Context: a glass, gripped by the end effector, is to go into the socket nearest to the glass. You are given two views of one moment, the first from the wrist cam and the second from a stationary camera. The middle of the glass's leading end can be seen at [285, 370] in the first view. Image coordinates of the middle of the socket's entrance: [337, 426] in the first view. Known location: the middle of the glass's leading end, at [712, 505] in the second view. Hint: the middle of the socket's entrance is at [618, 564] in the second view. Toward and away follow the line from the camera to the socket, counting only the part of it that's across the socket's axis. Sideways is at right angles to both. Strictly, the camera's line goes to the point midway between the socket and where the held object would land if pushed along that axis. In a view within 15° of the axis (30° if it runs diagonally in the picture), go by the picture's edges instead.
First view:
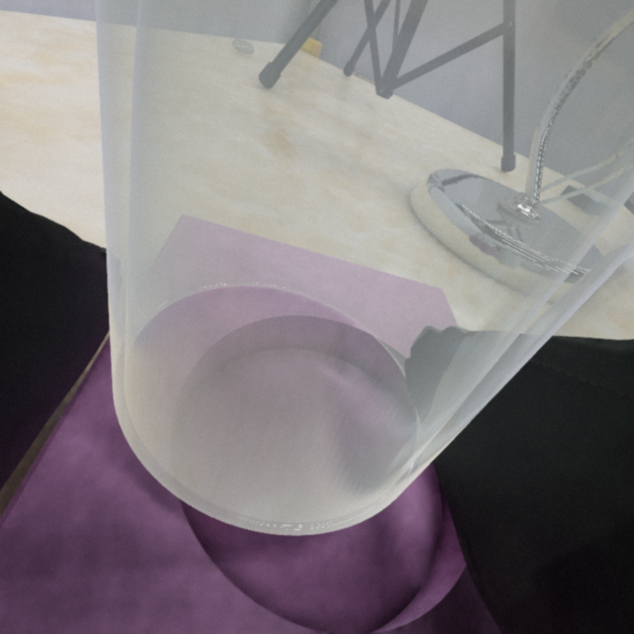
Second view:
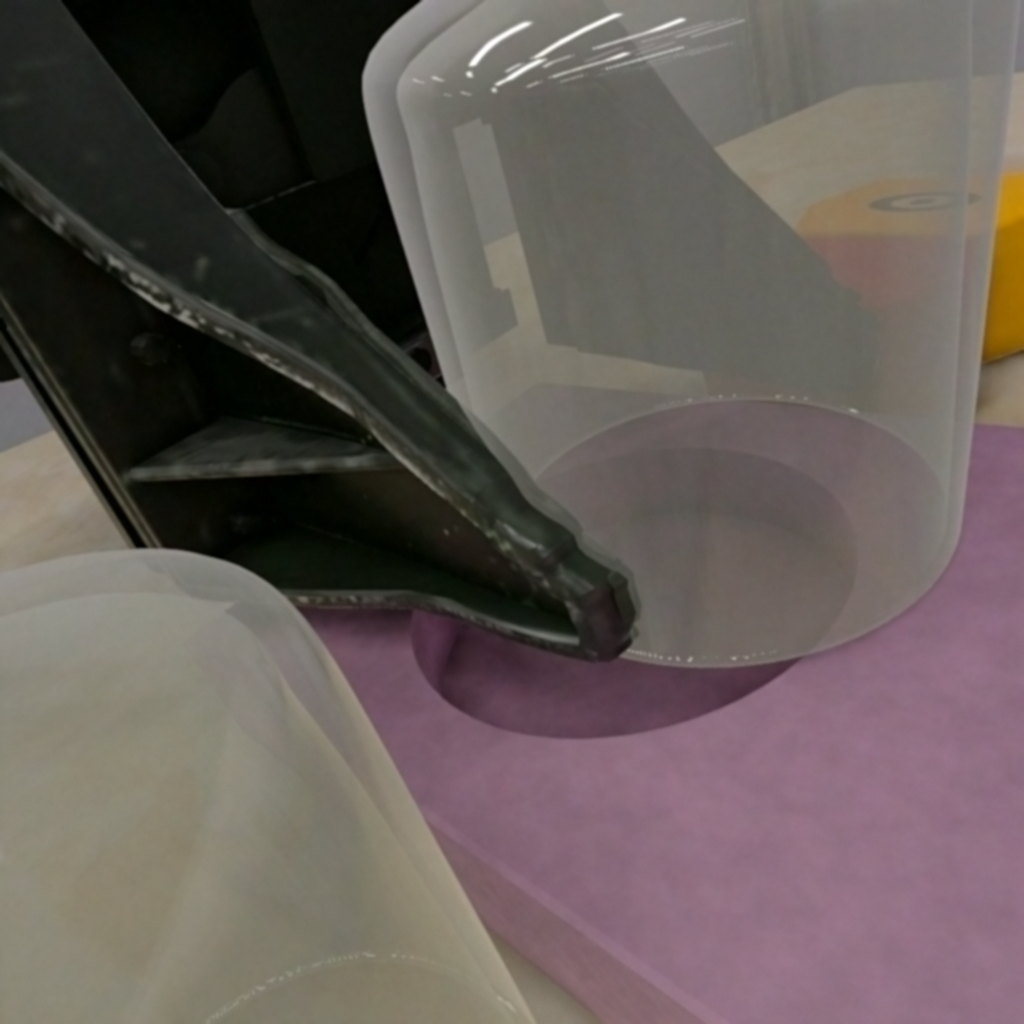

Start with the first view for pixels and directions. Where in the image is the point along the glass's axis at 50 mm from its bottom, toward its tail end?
[373, 140]
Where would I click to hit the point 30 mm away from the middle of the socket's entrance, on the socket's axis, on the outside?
[401, 339]
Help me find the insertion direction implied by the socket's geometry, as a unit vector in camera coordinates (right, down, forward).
[-0.32, 0.69, 0.65]
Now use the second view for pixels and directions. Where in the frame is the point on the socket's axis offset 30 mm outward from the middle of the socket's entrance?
[568, 395]
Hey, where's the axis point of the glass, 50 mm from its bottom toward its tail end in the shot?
[677, 173]
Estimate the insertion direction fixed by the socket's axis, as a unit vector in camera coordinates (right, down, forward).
[0.30, 0.81, 0.50]
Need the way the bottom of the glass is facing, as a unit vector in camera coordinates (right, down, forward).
[0.22, 0.80, 0.56]
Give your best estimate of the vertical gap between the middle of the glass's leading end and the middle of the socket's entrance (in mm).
4 mm
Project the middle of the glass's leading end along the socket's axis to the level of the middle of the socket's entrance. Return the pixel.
[716, 526]
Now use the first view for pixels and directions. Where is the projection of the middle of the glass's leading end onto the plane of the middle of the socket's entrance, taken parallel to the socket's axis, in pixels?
[280, 381]
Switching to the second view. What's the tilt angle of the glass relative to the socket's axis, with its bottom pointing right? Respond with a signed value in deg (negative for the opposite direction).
-5
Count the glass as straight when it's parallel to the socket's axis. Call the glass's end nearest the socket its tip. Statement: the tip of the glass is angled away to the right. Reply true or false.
false
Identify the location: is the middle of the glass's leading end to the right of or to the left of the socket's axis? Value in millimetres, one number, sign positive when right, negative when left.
16
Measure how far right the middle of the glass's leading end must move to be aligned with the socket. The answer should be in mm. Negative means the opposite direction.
-16
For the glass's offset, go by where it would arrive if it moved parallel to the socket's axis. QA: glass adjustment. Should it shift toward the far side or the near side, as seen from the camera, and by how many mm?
Near side, 4 mm
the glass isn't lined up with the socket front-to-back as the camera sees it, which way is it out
back, away from the camera
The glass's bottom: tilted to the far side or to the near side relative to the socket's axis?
Far side
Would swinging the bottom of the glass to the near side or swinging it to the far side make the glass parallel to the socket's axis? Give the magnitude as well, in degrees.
Near side, 3°
